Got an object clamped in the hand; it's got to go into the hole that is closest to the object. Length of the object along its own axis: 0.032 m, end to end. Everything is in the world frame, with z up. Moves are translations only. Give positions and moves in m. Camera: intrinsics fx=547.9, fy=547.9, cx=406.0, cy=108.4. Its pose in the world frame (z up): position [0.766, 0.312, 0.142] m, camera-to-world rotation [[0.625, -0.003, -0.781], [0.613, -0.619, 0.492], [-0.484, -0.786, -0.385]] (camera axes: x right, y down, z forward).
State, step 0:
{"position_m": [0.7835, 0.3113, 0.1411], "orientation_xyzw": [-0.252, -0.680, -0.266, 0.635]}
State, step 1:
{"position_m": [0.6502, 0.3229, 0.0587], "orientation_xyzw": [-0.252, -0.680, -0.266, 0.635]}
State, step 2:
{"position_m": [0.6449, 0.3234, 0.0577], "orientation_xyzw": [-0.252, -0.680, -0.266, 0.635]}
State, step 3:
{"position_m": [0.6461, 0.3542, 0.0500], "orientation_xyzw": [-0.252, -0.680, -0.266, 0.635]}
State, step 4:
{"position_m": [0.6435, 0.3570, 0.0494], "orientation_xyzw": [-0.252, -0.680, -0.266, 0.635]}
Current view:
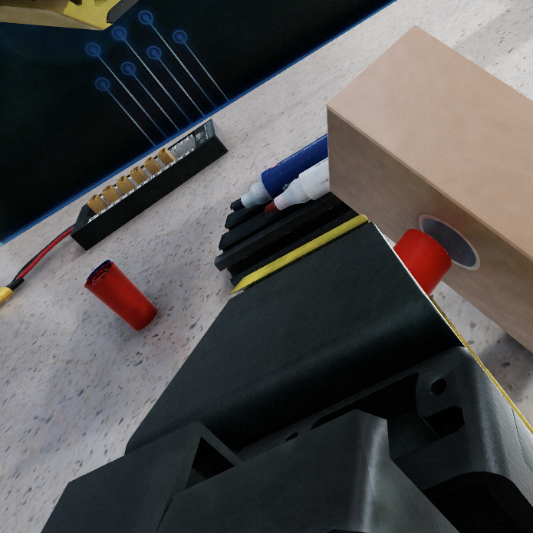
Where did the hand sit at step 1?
[0.6502, 0.3229, 0.0587]

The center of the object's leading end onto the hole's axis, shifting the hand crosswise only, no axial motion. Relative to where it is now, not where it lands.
[0.0042, 0.0000, -0.0008]
